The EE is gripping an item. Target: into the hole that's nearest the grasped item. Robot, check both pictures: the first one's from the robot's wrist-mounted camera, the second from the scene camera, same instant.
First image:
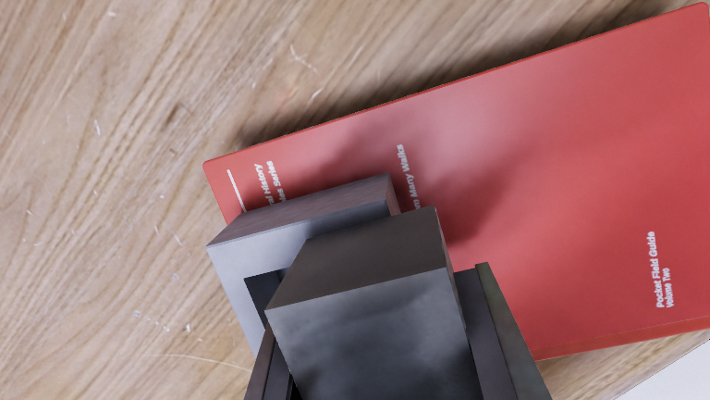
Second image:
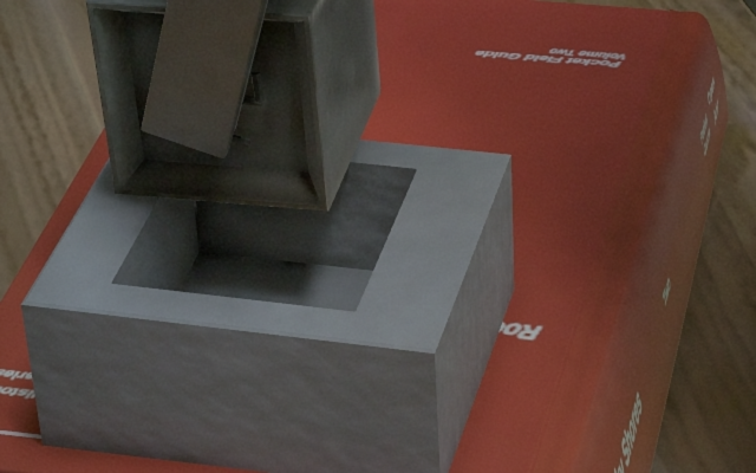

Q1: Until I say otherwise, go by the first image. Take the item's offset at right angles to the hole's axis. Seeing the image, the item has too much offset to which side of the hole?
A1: The right

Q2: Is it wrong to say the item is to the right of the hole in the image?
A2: No

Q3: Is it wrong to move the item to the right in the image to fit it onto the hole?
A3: Yes

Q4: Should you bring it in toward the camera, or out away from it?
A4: Out away from it

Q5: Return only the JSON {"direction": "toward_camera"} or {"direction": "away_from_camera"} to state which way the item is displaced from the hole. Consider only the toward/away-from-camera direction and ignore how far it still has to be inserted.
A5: {"direction": "toward_camera"}
